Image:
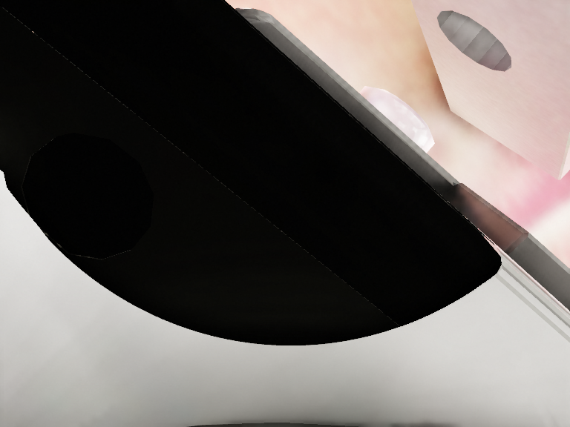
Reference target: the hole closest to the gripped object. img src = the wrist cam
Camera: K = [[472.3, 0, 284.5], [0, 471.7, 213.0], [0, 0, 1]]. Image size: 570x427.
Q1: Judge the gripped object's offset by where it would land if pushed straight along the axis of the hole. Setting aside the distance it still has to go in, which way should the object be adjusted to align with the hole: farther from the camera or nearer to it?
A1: Farther

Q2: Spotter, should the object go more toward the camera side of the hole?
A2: No

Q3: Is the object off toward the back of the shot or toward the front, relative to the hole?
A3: Toward the front

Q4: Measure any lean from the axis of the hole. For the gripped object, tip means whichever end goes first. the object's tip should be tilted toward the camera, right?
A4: yes
